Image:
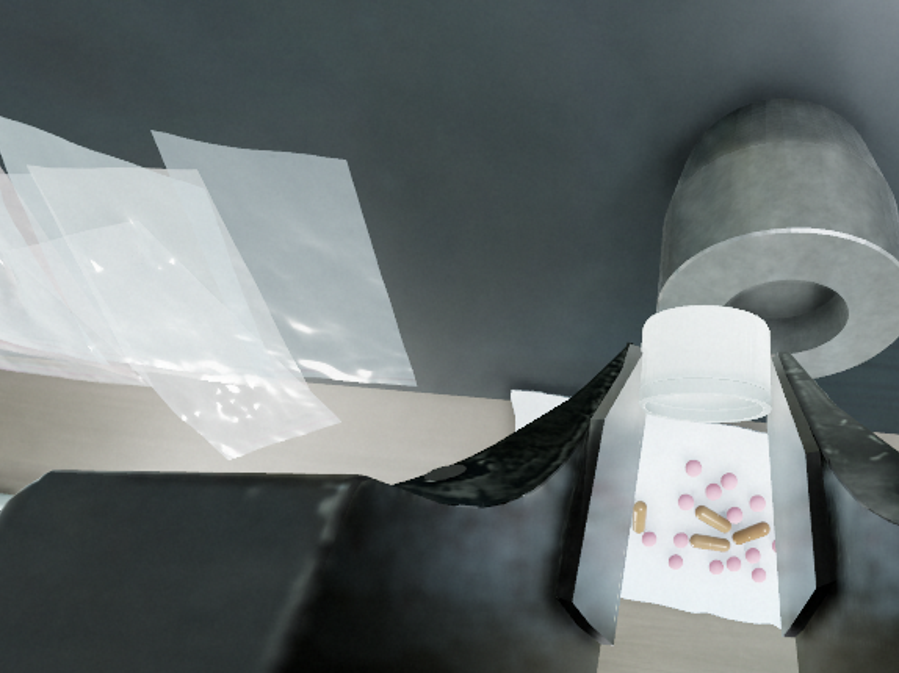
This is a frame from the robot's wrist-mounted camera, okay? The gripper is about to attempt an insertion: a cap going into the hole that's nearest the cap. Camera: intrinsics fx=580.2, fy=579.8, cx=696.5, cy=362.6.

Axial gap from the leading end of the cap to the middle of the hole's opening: 4.4 mm
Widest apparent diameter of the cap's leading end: 126 px
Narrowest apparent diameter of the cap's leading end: 45 px
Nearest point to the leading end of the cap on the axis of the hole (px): [783, 334]
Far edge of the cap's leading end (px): [710, 348]
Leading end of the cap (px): [706, 327]
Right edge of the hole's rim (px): [848, 319]
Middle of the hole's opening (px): [782, 320]
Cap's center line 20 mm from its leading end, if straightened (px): [704, 398]

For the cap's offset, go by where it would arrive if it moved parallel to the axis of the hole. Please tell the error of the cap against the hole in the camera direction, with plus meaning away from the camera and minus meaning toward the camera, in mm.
-4.0 mm

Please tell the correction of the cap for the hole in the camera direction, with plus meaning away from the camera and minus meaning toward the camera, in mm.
+4.0 mm

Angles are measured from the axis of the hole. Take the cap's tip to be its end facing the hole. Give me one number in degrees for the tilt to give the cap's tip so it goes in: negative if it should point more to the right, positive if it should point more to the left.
+2°
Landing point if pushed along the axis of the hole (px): [706, 313]

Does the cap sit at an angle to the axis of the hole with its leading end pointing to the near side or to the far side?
Near side
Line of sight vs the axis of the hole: 54°
